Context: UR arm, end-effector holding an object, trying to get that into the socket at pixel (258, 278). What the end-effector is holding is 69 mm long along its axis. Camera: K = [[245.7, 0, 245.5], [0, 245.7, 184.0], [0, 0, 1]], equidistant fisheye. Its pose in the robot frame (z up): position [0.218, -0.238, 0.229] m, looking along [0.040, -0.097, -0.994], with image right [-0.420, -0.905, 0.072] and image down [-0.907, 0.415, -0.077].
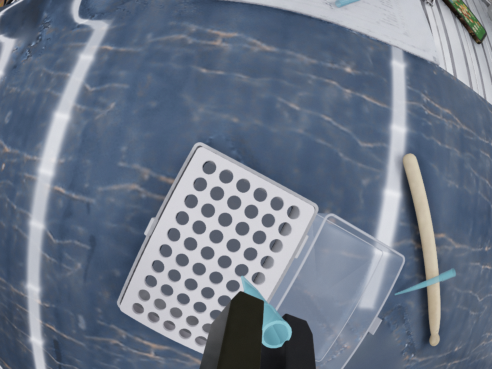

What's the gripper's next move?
Swing the object's tail end 5 deg left, pivoting on its leading end. Shift the object 8.3 mm right and 4.2 mm farther from the camera. Then slide it straight in.

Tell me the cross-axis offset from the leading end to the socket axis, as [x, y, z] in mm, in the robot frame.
[-5.4, -7.6, 0.0]

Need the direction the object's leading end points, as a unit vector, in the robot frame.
[-0.01, 0.09, -1.00]

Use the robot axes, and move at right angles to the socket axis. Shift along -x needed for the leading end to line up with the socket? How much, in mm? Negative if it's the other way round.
5.4
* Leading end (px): (242, 277)
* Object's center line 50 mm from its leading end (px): (262, 310)
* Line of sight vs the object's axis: 16 deg
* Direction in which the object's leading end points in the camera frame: [-0.15, 0.12, 0.98]
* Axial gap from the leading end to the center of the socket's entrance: 1.6 mm
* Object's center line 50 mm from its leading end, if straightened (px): (250, 316)
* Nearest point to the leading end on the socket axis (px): (258, 279)
